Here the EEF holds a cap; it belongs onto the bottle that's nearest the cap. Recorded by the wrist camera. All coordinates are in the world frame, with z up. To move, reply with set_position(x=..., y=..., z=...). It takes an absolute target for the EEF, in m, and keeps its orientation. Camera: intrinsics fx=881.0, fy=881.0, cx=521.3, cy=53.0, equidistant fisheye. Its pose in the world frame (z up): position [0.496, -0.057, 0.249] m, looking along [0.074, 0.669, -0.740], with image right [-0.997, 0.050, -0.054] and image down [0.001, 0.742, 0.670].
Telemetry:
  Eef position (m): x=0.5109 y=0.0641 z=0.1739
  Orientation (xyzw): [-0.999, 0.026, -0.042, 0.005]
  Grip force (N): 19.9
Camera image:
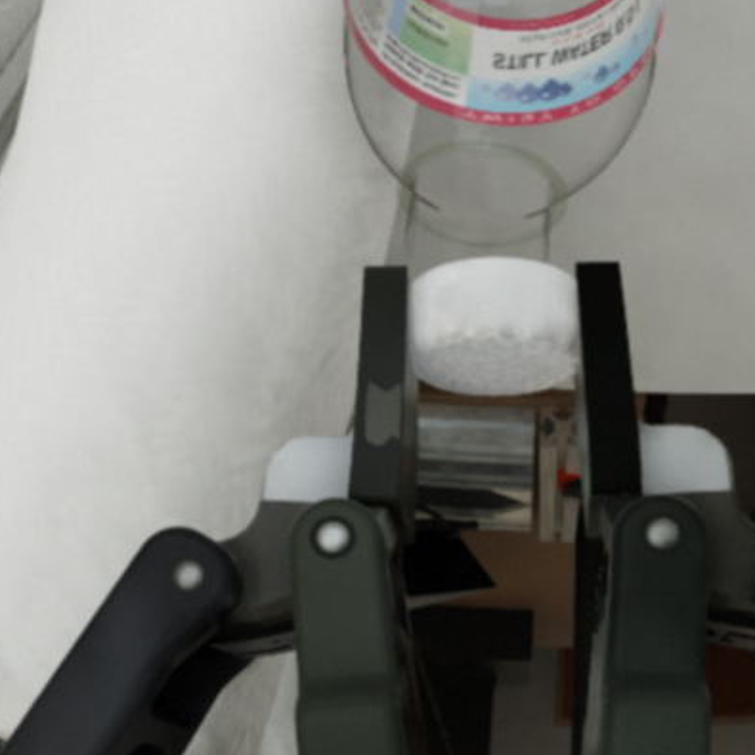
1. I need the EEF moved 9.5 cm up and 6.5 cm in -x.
set_position(x=0.4459, y=0.0641, z=0.2689)
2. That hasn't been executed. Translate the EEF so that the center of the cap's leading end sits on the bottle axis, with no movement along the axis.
set_position(x=0.5137, y=0.0571, z=0.1739)
